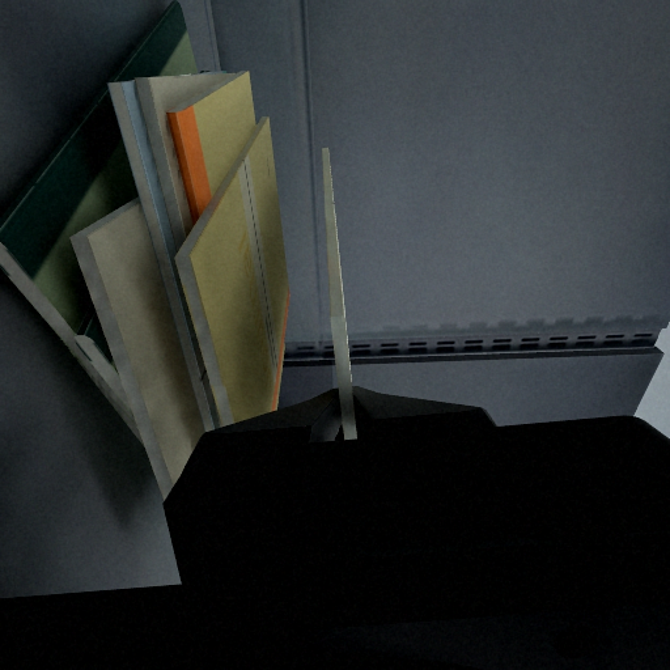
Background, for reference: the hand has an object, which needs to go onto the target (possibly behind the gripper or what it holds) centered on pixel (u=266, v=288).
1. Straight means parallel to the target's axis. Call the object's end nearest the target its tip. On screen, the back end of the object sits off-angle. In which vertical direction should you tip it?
Down

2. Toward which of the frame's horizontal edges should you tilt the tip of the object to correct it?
Toward the top edge

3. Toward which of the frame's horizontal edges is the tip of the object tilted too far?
Toward the bottom edge

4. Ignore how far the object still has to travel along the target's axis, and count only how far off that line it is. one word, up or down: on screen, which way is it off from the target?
down

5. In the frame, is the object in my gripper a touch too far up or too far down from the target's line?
down
